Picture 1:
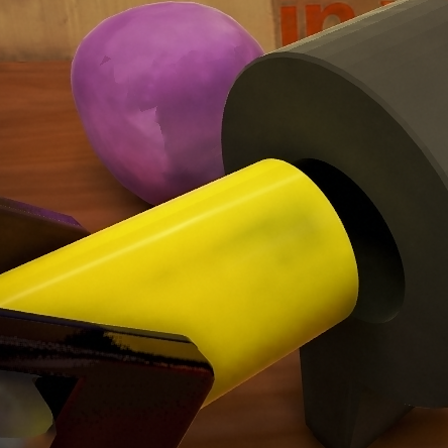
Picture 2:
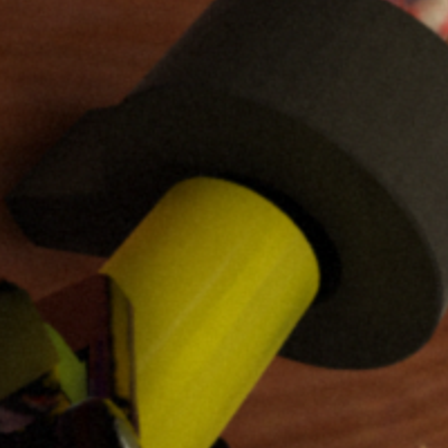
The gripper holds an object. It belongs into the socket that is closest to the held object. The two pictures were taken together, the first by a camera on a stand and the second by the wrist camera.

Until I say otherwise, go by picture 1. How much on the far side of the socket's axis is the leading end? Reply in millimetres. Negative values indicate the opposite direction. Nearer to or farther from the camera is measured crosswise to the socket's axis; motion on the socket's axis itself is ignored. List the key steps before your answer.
Picture 1: leading end at (300, 241), socket at (338, 243)
Picture 2: leading end at (239, 247), socket at (259, 241)
Let g be the gap along the axis, d the offset away from picture 1's camera, and s the offset downward in picture 1
s ≈ -3.6 mm
In picture 1 it looks 5.1 mm out along the axis: 0.87 g + 0.5 d + 0.01 s = 5.1
In picture 2 it looks -2.2 mm across the axis (right is positive): -0.97 d + 0.24 s = -2.2
Solving: g = 5.1 mm, d = 1.4 mm
=> 1.4
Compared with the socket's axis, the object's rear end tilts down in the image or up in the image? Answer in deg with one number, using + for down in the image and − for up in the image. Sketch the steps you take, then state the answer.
Leading end at (300, 241)
20 mm back along its center line: (197, 295)
If it were straight, that would be at (200, 301)
The difference has a component of 7.0 px up in the image
At about 6.57 px/mm, that's 7.0 / 6.57 = 1.1 mm
Its rear end leans asin(1.1 / 20) = 3° that way, so its leading end points down in the image
=> -3
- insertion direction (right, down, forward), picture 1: [0.70, -0.44, 0.57]
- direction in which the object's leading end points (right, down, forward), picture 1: [0.72, -0.39, 0.57]
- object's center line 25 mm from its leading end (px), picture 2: (156, 354)
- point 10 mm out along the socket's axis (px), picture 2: (229, 283)
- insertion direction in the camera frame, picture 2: [0.59, -0.56, 0.59]
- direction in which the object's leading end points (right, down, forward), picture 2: [0.58, -0.52, 0.63]
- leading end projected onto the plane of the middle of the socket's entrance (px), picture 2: (254, 225)
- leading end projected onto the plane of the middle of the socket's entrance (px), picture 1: (324, 227)
